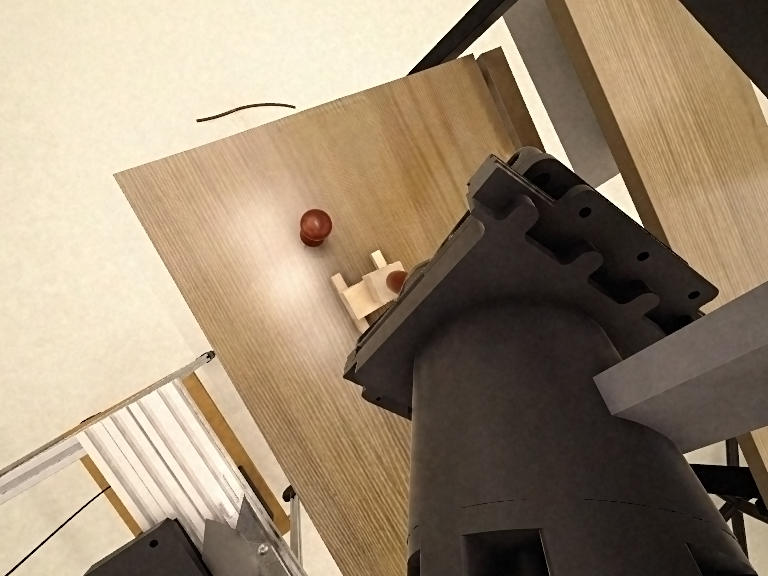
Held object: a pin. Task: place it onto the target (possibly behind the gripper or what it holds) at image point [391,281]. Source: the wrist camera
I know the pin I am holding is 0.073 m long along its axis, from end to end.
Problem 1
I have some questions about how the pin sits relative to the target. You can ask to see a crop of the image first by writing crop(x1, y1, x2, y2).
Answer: crop(350, 230, 450, 330)
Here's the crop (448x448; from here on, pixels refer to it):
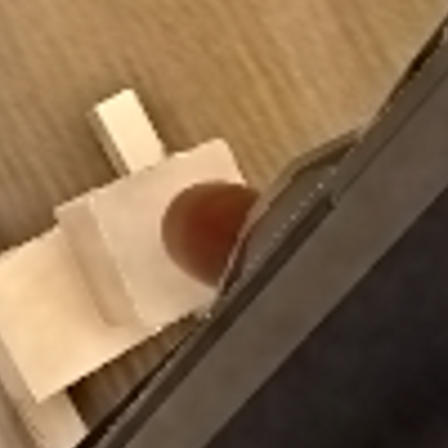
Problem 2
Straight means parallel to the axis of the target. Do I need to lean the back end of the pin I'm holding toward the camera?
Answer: No.
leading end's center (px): (203, 228)
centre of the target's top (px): (187, 232)
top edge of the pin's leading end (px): (195, 183)
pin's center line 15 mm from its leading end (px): (225, 236)
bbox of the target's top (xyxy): [86, 134, 283, 332]
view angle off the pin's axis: 16 deg
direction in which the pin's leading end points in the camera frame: [-0.22, -0.11, 0.97]
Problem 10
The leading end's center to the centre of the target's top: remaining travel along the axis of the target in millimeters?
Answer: Can't tell exactly at this size: roughly 1 to 29 mm. A closer look would settle it.
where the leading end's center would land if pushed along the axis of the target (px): (188, 231)
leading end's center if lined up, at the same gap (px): (201, 229)
